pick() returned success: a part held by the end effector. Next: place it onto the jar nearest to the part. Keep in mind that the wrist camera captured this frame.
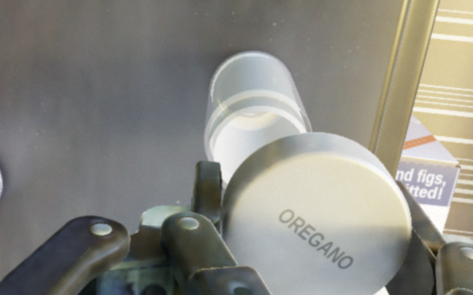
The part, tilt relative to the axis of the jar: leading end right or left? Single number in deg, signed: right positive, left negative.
-1
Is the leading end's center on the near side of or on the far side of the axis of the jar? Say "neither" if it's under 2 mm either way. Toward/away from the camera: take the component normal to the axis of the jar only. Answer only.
near side
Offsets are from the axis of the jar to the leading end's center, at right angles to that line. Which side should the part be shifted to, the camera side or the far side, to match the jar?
The far side, 11.2 mm.
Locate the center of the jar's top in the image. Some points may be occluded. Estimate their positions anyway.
(258, 143)
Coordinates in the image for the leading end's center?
(307, 211)
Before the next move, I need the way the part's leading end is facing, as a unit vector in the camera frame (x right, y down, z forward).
[0.06, -0.37, 0.93]
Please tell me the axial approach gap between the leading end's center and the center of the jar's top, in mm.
81.7
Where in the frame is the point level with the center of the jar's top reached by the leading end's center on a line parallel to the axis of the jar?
(280, 112)
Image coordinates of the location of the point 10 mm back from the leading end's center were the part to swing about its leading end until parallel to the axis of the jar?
(312, 231)
